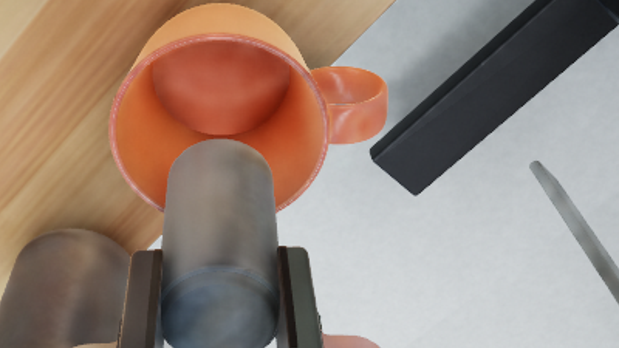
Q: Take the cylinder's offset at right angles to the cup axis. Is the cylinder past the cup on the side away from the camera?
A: Yes

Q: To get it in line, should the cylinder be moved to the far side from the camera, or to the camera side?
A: To the camera side, 12.4 mm.

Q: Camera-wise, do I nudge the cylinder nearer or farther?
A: nearer
